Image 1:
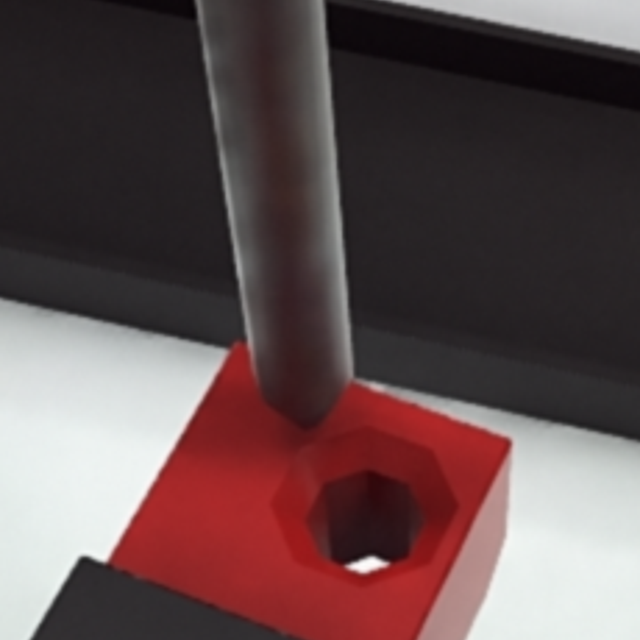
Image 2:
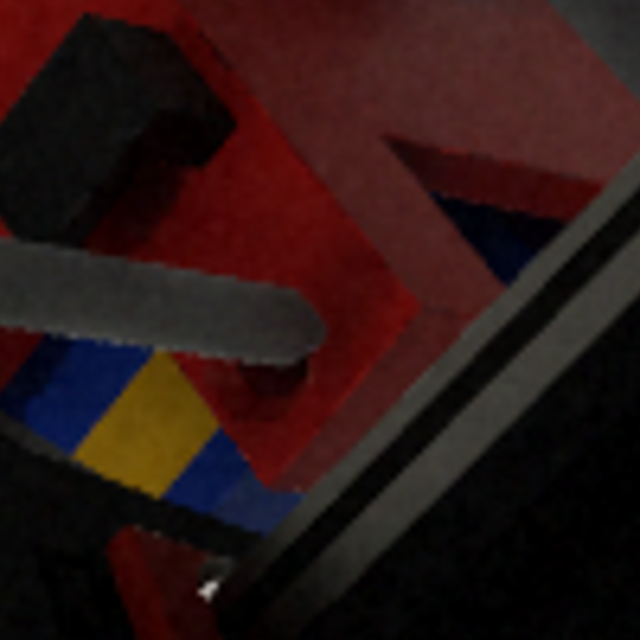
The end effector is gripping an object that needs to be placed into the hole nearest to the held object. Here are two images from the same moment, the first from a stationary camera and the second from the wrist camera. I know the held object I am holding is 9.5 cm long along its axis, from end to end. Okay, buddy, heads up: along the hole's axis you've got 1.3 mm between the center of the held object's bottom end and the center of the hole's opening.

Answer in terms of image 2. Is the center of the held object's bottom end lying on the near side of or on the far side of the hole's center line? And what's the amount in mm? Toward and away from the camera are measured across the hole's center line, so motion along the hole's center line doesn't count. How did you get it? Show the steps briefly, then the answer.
Image 2: leading end at [317, 332], hole at [258, 350]
Image 1: leading end at [308, 418], hole at [364, 504]
Let g be the gap along the axis, d the offset away from image 2's camera, and s the offset downward in image 2
s ≈ -2.0 mm
In image 2 it looks -4.4 mm out along the axis: 0.63 g + 0.78 d = -4.4
In image 1 it looks 5.9 mm out along the axis: 0.51 g - 0.84 d + 0.18 s = 5.9
Solving: g = 1.3 mm, d = -6.7 mm
Answer: near side, 6.7 mm
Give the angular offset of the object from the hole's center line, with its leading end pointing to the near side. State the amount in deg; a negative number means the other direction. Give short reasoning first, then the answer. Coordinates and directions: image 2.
If it were straight, the object would be seen about 38° from end-on
It's seen about 36° from end-on
Its tail end leans 38 - 36 = 2° to the near side, so its leading end points to the far side
Answer: -2
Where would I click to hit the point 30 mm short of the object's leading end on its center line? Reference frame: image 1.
[270, 99]
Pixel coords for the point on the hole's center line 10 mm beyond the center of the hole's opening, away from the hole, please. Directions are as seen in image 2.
[178, 339]
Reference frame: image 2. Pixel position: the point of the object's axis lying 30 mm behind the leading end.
[69, 292]
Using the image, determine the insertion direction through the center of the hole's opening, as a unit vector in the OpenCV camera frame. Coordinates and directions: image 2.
[0.72, 0.20, 0.66]
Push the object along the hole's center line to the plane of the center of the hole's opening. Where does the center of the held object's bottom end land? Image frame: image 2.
[327, 334]
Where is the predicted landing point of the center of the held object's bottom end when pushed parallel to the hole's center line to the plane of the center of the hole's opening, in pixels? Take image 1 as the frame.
[309, 428]
